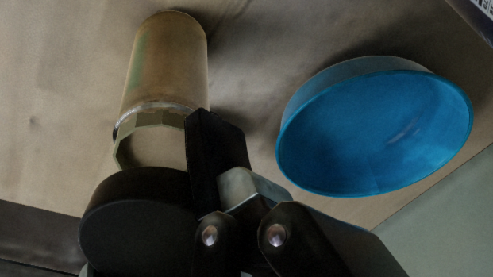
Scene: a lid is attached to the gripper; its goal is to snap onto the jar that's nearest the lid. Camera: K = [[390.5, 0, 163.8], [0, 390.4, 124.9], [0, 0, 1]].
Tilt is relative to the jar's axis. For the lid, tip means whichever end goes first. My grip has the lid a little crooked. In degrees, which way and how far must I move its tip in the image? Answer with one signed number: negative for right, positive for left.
8.4°

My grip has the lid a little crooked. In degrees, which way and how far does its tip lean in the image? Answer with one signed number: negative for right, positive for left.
-8.4°

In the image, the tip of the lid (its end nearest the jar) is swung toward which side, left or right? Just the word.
right

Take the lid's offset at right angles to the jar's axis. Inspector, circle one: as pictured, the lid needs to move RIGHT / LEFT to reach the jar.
Left

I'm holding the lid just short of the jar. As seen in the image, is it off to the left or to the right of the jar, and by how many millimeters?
To the right, 3.5 mm

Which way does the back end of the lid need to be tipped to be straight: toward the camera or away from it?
The back end needs to be tipped away from the camera.

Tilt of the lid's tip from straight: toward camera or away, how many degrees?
Away, 5.9°

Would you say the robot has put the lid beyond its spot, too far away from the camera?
No
